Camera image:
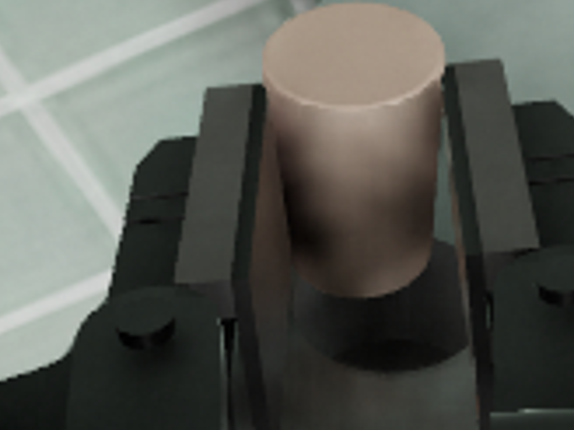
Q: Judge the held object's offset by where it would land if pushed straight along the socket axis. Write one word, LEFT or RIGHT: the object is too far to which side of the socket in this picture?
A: LEFT
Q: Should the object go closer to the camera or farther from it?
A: Closer
